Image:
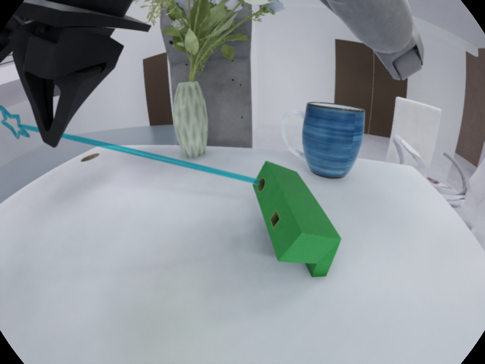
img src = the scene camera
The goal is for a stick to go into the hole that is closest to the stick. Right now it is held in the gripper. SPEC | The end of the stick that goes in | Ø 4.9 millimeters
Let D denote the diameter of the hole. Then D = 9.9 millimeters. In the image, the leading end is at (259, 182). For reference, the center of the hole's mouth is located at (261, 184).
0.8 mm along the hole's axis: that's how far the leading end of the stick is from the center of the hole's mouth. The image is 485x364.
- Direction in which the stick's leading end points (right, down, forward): [0.92, 0.22, 0.31]
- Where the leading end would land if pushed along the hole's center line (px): (260, 182)
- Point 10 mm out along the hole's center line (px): (249, 181)
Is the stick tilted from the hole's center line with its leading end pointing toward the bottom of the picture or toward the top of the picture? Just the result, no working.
Up
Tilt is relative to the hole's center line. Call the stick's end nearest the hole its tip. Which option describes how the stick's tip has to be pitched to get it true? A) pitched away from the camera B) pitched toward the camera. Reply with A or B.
A
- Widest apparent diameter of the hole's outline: 13 px
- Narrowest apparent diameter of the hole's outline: 6 px
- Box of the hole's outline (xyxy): [258, 178, 264, 191]
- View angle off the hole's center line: 65 deg
